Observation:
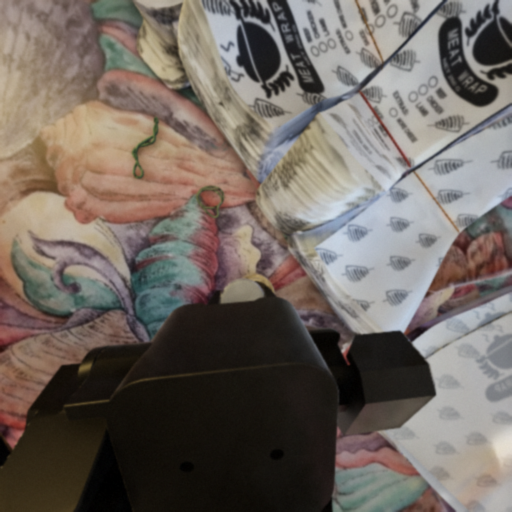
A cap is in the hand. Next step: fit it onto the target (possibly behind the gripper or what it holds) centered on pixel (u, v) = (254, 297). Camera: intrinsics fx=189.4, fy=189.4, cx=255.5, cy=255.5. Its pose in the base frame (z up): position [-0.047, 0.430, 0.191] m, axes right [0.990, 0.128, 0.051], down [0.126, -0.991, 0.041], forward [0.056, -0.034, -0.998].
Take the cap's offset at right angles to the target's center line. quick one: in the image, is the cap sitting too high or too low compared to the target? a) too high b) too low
b

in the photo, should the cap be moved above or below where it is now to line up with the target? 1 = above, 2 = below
1

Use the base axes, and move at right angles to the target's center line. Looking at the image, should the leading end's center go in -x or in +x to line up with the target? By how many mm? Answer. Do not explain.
+x, 10.6 mm

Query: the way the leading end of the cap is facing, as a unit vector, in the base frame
[-0.01, 0.00, -1.00]

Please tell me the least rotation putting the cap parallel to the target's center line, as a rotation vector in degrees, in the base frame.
[0, -1, 0]

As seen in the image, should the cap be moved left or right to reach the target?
Right

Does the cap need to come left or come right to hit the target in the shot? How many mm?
Right, 10.9 mm

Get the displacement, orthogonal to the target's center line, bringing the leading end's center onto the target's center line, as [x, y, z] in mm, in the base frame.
[10.6, 3.2, 0.0]

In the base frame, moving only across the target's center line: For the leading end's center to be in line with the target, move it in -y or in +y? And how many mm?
+y, 3.2 mm

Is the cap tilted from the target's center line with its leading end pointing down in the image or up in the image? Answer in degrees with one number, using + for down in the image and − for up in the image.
-0.3

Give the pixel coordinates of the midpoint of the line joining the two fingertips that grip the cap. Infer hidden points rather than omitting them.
[240, 292]

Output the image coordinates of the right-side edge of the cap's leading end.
[264, 299]

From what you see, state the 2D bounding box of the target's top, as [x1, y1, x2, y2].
[236, 278, 273, 315]

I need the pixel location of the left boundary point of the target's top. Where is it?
[236, 297]

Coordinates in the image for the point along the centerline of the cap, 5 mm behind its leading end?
[242, 301]

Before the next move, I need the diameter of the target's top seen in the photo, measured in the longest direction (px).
37 px

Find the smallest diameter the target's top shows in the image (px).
36 px

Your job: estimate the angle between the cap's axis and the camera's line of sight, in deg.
15.6°

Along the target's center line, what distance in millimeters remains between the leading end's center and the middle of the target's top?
Can't tell exactly from nearly end-on: roughly 0 to 18 mm. A look from the side would settle it.

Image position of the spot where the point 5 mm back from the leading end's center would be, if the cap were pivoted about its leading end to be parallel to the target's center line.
[242, 301]

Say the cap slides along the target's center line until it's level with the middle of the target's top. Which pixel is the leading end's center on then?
[243, 299]

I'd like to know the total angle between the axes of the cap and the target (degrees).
0.6°
